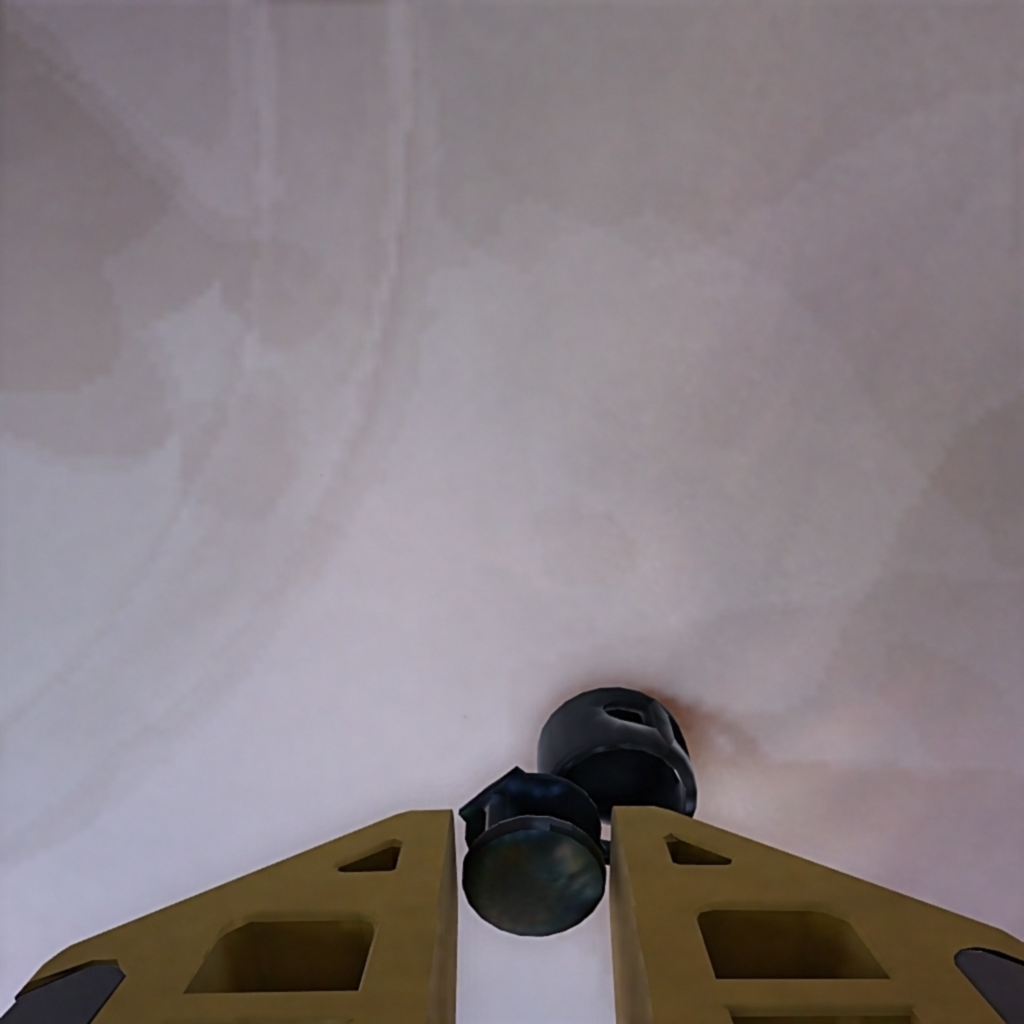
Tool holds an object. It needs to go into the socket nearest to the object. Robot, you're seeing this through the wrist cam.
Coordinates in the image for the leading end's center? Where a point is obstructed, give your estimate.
(532, 826)
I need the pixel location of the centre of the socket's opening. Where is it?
(619, 805)
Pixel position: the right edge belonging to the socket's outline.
(685, 797)
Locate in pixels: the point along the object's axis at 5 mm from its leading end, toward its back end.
(533, 863)
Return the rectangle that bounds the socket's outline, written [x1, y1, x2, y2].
[555, 750, 684, 857]
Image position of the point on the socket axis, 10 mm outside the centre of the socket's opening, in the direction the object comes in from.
(632, 873)
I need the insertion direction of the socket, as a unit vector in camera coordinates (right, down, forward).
[-0.01, -0.35, 0.94]
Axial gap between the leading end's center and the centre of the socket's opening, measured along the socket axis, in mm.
5 mm
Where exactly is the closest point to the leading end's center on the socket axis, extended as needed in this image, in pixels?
(626, 837)
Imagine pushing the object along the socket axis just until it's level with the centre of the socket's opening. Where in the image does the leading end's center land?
(531, 794)
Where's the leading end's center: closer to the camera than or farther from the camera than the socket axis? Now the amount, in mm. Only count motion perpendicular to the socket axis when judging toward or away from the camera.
3 mm closer
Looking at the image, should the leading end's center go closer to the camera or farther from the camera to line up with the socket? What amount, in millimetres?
3 mm farther
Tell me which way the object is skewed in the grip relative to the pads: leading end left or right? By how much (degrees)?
0°
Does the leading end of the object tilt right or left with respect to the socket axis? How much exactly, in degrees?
1° right
